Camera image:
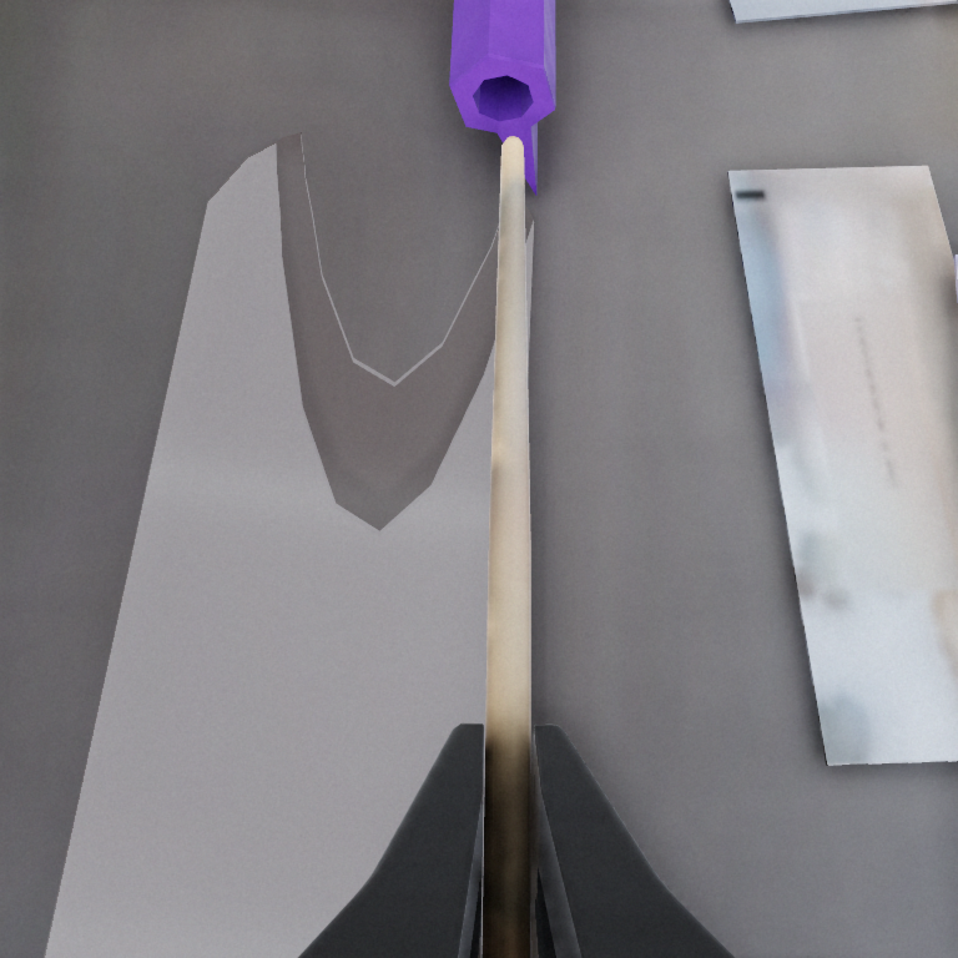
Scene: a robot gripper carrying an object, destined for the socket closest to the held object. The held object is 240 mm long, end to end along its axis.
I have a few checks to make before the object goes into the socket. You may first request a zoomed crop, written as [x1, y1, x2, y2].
[400, 0, 680, 280]
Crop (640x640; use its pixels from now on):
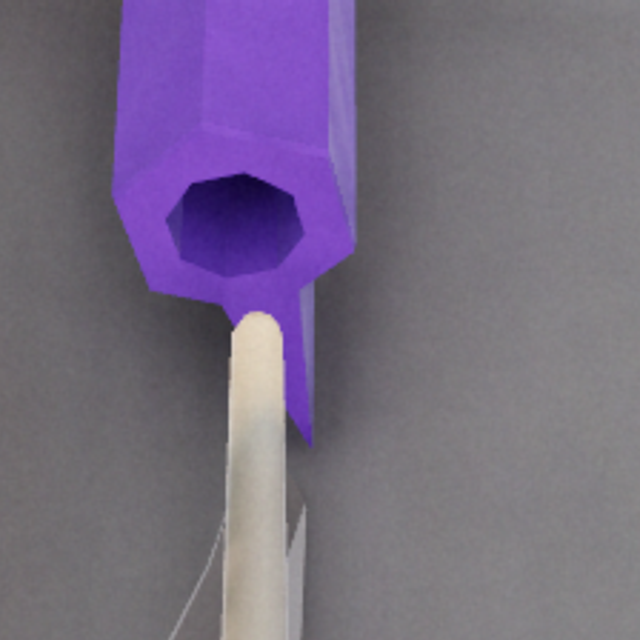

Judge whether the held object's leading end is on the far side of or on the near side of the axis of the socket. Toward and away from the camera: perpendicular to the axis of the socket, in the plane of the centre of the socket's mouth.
Far side

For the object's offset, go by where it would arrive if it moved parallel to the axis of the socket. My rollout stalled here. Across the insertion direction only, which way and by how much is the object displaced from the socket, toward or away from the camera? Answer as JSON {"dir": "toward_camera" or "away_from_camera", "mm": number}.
{"dir": "away_from_camera", "mm": 2.0}

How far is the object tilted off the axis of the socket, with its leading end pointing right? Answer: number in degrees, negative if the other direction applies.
-0.6

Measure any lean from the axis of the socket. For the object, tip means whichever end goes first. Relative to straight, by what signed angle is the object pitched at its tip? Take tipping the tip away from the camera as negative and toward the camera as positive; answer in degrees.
+2.8°

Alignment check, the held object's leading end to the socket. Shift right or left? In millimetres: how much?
1.5 mm left

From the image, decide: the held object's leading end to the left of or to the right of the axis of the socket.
Right

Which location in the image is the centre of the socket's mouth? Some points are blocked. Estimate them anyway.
[235, 226]

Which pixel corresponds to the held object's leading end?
[257, 322]

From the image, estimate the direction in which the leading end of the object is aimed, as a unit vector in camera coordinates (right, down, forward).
[0.02, -0.94, 0.35]

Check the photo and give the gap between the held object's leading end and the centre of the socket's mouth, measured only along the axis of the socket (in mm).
5.9

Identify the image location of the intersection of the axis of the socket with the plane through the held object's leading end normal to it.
[233, 299]

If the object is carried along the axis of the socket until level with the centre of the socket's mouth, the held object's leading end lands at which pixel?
[258, 250]
